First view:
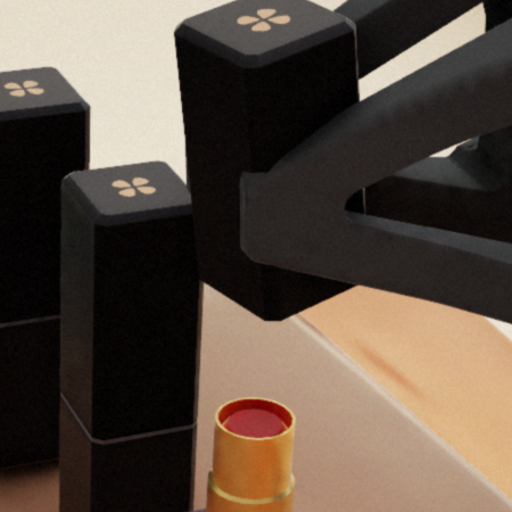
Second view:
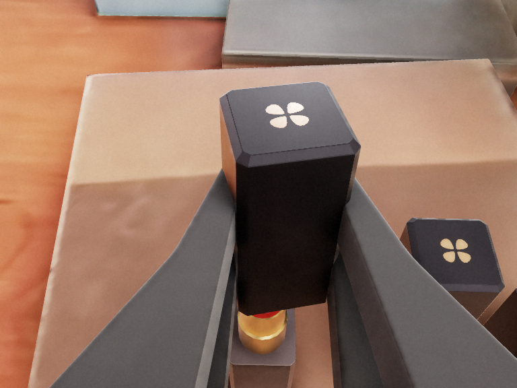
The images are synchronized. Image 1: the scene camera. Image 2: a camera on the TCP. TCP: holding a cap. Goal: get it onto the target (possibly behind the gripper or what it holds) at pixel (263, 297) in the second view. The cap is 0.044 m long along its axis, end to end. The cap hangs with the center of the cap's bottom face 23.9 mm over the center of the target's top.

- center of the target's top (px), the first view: (255,418)
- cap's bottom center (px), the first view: (284,276)
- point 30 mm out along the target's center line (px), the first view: (265,254)
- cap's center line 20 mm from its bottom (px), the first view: (275,164)
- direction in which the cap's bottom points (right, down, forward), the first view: [0.08, 0.83, 0.56]
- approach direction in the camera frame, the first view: [-0.05, 0.85, 0.52]
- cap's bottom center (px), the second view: (275,270)
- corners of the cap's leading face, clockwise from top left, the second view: (224,243), (307,231), (332,301), (239,317)
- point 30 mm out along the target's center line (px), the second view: (264,238)
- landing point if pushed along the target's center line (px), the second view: (273,314)
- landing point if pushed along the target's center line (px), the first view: (275,404)
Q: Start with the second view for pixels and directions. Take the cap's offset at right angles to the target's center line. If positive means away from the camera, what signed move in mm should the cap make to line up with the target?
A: +4.8 mm
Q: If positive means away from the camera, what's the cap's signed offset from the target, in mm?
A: -4.8 mm
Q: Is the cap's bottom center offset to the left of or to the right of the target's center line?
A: right
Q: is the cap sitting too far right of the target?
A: yes
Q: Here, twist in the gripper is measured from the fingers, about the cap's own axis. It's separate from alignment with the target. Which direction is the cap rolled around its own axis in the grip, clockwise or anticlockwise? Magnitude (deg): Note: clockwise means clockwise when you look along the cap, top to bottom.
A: 12.7° anticlockwise
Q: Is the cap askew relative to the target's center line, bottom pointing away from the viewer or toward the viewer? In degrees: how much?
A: 7.8° toward
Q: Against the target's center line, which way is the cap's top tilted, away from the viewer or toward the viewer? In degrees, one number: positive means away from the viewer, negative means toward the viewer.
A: 7.8
